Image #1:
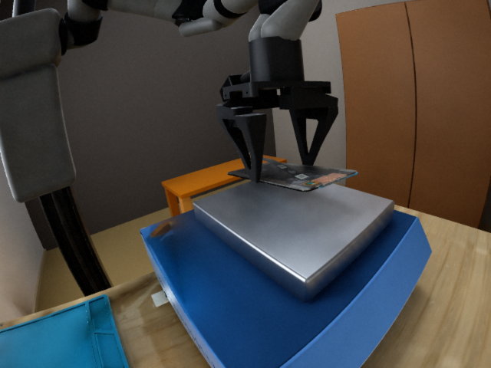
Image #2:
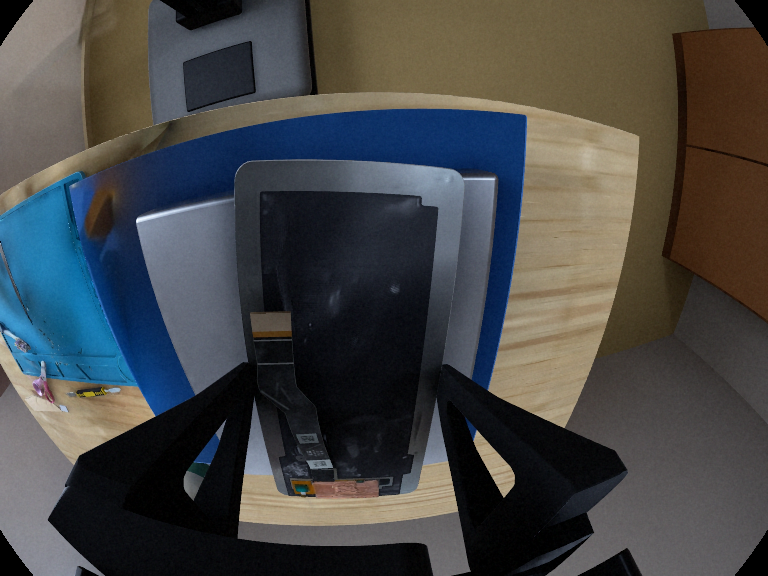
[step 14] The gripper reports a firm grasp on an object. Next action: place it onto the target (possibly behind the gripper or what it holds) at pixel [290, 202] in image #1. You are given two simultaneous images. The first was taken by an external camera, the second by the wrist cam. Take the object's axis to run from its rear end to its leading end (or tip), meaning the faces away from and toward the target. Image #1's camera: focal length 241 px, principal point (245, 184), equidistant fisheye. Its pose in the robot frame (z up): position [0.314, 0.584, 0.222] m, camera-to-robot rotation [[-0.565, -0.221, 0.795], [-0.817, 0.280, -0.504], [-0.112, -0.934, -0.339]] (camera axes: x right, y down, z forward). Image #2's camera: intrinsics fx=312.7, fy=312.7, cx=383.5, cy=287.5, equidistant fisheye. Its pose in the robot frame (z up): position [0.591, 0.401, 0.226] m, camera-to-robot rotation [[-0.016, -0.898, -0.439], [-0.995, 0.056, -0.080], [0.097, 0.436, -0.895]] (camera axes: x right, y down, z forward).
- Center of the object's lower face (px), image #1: (283, 173)
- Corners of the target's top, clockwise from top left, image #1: (190, 200), (282, 169), (400, 201), (306, 281)
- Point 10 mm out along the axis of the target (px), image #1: (289, 193)
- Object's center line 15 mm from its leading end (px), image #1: (282, 160)
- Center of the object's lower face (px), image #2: (346, 380)
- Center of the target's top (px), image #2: (323, 381)
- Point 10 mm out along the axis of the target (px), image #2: (321, 396)
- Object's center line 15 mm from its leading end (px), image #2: (347, 405)
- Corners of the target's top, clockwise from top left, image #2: (130, 206), (499, 177), (451, 465), (239, 474)
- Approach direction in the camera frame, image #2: [-0.10, -0.44, 0.89]
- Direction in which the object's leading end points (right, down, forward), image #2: [-0.12, -0.32, 0.94]
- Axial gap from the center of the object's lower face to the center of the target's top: 24.3 mm
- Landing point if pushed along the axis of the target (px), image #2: (346, 344)
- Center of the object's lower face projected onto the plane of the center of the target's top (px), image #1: (284, 193)
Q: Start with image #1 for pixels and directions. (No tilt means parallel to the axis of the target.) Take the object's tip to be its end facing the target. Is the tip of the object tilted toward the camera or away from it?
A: toward
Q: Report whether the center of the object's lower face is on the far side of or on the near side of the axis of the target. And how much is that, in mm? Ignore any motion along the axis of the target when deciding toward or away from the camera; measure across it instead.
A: 25.5 mm to the far side
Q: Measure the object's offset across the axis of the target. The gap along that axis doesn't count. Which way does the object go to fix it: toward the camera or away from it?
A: Toward the camera, 25.5 mm.
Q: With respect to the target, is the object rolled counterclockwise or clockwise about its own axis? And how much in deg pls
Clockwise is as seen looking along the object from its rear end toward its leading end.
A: 5.1 deg clockwise
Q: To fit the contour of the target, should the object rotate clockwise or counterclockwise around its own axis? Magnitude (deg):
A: 5.1 deg counterclockwise
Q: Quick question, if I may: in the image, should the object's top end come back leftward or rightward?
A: It should come back 3.6° rightward.
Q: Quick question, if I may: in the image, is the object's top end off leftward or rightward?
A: It is off 3.6° leftward.
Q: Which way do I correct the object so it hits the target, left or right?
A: right
